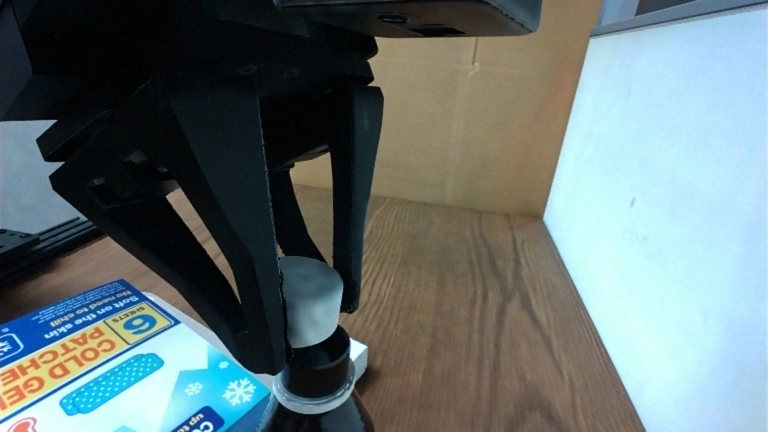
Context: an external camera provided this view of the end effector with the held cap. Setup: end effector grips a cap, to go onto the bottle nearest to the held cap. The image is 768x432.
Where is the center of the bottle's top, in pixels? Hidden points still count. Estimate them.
(315, 340)
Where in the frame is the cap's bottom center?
(292, 316)
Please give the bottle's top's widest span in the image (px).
73 px
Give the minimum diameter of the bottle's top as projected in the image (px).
49 px
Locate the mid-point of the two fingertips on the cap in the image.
(310, 339)
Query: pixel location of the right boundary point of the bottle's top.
(350, 338)
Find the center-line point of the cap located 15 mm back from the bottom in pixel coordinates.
(297, 277)
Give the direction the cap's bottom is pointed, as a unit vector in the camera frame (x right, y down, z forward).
[-0.19, 0.92, 0.35]
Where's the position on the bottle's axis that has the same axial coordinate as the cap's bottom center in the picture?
(315, 313)
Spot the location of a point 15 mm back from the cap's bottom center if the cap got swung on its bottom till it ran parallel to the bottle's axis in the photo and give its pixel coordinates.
(291, 278)
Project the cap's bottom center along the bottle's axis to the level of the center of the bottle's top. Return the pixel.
(292, 344)
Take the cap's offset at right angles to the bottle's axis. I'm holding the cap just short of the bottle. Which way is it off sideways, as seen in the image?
Left.
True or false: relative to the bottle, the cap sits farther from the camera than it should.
False
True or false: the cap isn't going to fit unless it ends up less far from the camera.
False
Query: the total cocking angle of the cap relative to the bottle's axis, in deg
6 degrees
